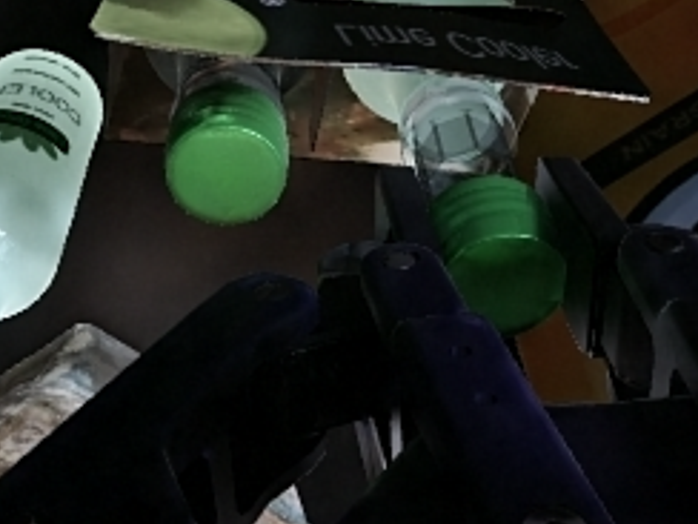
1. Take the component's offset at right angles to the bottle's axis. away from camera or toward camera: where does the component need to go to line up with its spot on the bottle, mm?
away from camera, 3.6 mm
